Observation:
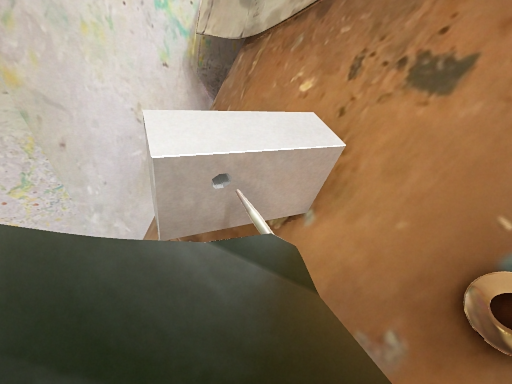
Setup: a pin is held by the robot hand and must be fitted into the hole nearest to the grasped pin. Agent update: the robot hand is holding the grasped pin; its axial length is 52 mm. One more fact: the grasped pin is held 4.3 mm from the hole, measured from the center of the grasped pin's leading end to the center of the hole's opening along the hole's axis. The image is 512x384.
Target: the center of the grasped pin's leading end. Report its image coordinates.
(236, 189)
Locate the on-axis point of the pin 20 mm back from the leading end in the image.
(261, 225)
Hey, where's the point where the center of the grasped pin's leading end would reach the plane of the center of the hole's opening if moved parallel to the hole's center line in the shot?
(233, 182)
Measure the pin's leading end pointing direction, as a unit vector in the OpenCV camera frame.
[-0.56, -0.77, 0.31]
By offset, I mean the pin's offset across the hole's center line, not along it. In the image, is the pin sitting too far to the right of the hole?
Yes
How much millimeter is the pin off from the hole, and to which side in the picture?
4.4 mm to the right
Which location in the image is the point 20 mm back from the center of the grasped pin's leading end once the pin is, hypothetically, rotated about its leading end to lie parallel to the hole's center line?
(252, 225)
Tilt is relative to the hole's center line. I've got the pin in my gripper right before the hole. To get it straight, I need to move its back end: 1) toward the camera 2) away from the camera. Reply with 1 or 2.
1
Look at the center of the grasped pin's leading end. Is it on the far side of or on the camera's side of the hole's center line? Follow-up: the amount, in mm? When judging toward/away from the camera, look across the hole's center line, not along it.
far side, 4.2 mm
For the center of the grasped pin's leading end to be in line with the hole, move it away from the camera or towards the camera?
towards
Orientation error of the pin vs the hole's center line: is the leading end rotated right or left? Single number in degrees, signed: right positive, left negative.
-10.2
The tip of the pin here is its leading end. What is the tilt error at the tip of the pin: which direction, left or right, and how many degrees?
Left, 10.2°
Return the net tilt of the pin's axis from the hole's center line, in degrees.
19.9°
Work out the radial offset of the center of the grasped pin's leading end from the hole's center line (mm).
6.1 mm
